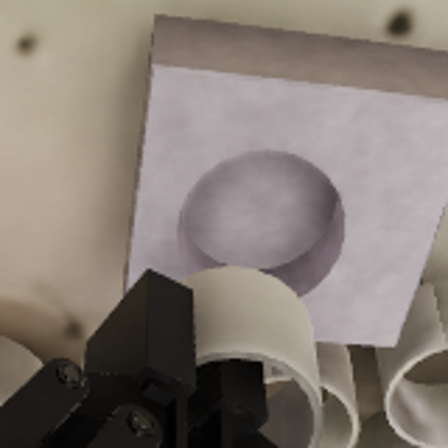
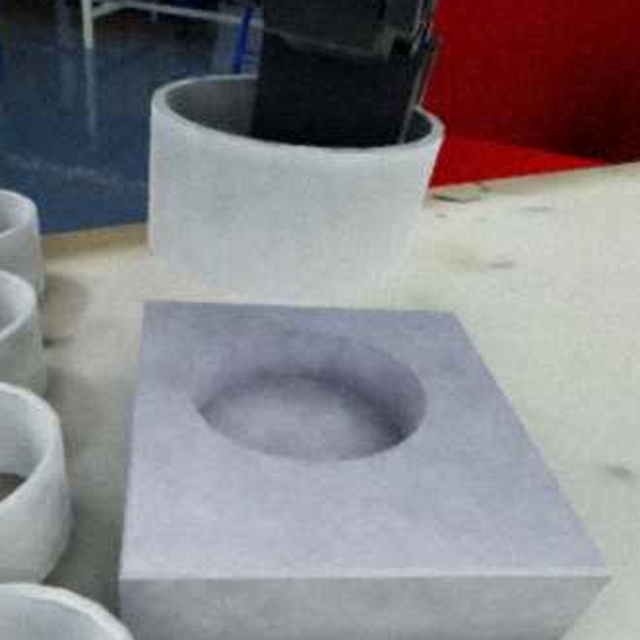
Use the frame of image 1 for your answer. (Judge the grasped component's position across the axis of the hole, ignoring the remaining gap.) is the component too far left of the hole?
yes

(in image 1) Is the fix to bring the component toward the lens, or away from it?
Toward the lens, 5.5 mm.
